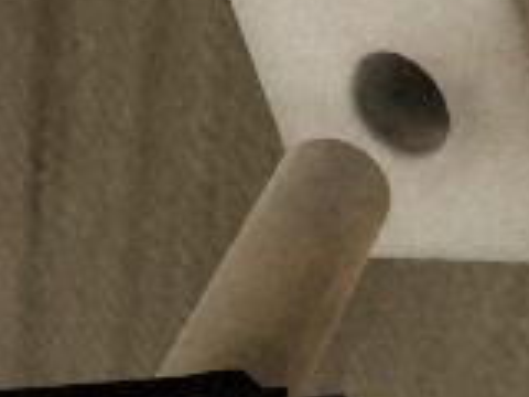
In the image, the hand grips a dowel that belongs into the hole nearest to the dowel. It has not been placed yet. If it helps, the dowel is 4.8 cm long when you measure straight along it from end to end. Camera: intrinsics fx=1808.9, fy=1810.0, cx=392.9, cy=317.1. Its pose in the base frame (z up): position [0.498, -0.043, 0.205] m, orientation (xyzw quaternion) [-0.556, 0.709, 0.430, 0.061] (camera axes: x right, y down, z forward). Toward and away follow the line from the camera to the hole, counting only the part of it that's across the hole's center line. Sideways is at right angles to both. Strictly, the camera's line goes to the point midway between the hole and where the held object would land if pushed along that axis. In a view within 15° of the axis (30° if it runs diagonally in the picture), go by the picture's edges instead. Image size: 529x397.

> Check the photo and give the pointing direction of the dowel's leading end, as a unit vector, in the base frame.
[0.10, 0.33, -0.94]

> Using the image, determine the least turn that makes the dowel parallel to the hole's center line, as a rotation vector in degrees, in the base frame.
[-19, 6, 0]

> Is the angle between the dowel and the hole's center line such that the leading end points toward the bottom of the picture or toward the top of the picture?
up

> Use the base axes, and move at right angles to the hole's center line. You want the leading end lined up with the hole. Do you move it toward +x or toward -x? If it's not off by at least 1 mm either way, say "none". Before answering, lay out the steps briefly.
Move toward the bottom of the picture ≈ -1.6 mm, along [-0.91, -0.41, 0.00]
Move further from the camera ≈ 0.0 mm, along [-0.41, 0.91, 0.00]
x: -1.6 × -0.91 + 0.0 × -0.41 = 1.5 mm
Answer: +x

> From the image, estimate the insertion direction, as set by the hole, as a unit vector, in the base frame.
[0.00, 0.00, -1.00]

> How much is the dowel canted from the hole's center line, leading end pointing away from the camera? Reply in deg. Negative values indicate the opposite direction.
15

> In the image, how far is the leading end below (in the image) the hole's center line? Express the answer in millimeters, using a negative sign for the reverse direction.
1.6

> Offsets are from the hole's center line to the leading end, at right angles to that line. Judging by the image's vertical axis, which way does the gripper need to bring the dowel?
Up
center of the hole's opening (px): x=397, y=106
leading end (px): x=335, y=186
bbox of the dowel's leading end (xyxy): [278, 134, 392, 236]
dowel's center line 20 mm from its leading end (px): x=254, y=340
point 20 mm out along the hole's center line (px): x=246, y=232
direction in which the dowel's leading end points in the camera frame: [0.25, -0.59, 0.77]
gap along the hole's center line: 10.6 mm
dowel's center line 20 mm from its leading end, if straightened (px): x=170, y=326
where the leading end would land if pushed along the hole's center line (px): x=411, y=122
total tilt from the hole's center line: 20°
